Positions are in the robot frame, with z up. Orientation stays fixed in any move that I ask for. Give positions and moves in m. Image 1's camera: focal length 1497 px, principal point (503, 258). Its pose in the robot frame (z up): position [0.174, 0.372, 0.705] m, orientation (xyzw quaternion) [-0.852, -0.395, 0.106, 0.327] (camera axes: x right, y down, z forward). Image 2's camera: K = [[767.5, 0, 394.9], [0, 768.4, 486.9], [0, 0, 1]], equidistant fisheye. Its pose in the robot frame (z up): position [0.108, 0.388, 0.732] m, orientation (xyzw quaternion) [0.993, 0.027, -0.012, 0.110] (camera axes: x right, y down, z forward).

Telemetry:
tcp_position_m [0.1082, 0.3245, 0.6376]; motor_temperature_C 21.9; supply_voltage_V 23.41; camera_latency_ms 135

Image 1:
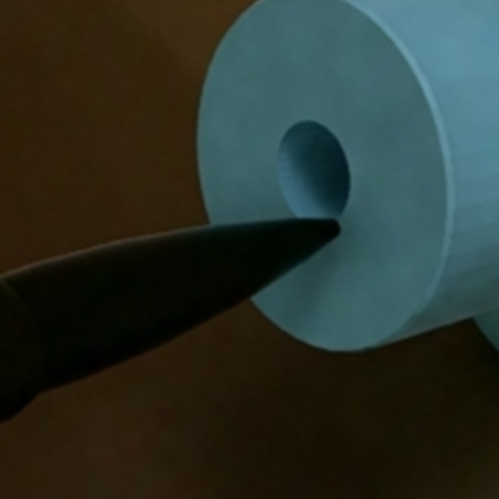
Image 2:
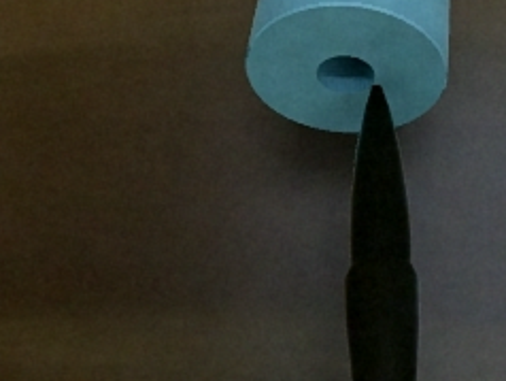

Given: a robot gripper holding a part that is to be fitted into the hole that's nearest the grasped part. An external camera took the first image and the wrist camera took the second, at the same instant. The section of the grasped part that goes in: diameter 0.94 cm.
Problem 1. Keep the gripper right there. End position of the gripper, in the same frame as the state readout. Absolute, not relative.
[0.1082, 0.3245, 0.6376]

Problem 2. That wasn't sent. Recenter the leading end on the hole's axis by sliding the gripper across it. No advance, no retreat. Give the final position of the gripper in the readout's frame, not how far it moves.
[0.1028, 0.3254, 0.6397]
